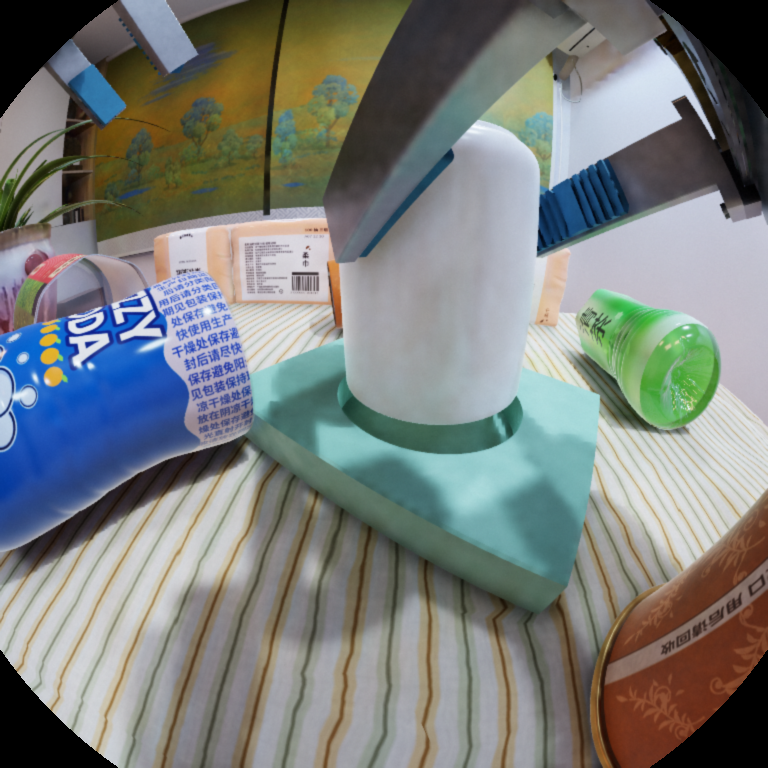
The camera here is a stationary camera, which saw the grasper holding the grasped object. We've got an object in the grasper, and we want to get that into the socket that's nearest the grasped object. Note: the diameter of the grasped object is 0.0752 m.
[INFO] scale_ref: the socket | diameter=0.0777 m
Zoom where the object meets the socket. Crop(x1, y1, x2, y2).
crop(170, 110, 640, 580)
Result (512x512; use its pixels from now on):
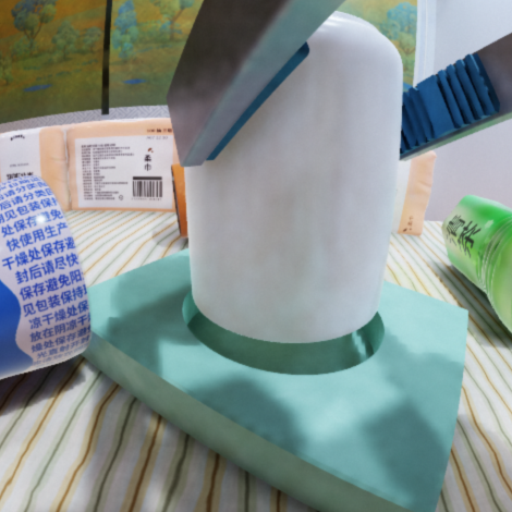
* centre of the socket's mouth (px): (285, 308)
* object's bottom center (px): (286, 287)
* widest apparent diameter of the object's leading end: 187 px
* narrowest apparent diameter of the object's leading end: 92 px
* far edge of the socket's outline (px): (290, 269)
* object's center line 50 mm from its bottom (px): (291, 161)
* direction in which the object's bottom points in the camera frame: [0.02, 0.87, 0.50]
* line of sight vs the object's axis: 62°
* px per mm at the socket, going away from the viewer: 1.3
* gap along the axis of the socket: 3.7 mm
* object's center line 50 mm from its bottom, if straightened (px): (301, 162)
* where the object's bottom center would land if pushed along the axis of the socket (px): (285, 295)

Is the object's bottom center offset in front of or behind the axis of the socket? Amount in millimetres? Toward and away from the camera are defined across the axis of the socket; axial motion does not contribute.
behind, 10.1 mm

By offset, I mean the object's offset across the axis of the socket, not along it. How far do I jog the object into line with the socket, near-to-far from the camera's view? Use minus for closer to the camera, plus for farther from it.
-10.1 mm

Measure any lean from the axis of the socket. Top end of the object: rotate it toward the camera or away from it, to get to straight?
Away

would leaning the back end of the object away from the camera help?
yes

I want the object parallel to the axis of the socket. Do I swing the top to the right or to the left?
right

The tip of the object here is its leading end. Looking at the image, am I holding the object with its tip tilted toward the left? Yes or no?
No
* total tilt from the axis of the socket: 5°
